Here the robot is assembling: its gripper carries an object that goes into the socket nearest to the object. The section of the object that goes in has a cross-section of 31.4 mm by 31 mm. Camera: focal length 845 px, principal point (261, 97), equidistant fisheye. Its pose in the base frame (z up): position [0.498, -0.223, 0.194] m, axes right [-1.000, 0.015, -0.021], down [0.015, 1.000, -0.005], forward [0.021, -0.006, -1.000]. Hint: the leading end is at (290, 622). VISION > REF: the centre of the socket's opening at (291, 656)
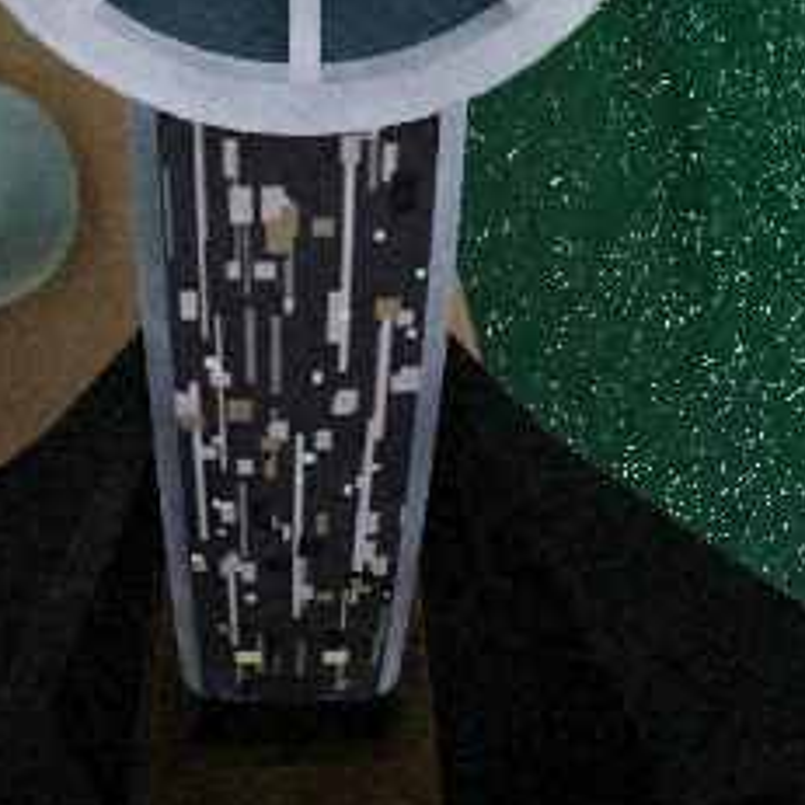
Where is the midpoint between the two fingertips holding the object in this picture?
(292, 352)

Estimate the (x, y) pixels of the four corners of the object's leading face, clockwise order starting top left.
(195, 549), (383, 549), (401, 699), (178, 700)

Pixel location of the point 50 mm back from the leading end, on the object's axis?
(293, 366)

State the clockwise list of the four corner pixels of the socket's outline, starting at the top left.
(192, 578), (387, 575), (408, 738), (178, 743)

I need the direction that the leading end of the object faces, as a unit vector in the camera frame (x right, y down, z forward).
[0.01, 0.96, 0.29]

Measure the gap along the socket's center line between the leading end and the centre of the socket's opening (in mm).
10.7 mm

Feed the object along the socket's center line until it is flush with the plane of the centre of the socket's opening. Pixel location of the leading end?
(290, 657)

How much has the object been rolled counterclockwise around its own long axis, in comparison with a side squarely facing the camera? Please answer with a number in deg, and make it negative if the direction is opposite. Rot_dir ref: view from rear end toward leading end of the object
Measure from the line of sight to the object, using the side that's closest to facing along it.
1

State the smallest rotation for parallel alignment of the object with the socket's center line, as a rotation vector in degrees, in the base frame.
[-3, 0, 1]

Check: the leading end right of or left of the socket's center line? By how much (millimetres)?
Left, 0.2 mm

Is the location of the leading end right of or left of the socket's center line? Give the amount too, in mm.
Left, 0.2 mm

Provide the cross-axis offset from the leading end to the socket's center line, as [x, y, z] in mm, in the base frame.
[-0.2, 0.0, 0.0]

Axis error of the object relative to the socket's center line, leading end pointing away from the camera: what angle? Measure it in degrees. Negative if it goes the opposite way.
-3

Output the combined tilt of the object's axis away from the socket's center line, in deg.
3 degrees
